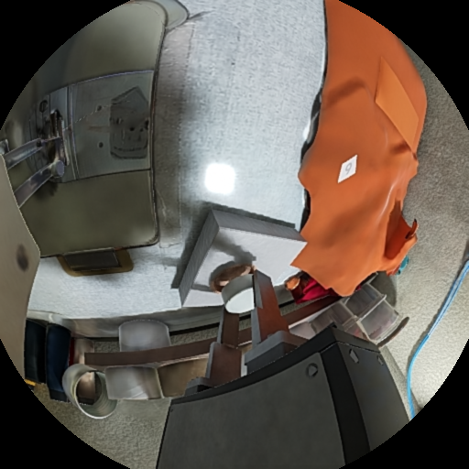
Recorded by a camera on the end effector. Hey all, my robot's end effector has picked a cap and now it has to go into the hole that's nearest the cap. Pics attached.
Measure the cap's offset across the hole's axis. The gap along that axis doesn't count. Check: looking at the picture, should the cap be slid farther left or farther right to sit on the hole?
Farther left
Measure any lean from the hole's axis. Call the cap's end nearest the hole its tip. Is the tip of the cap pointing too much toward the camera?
No
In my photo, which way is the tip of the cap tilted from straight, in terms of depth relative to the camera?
Away from the camera
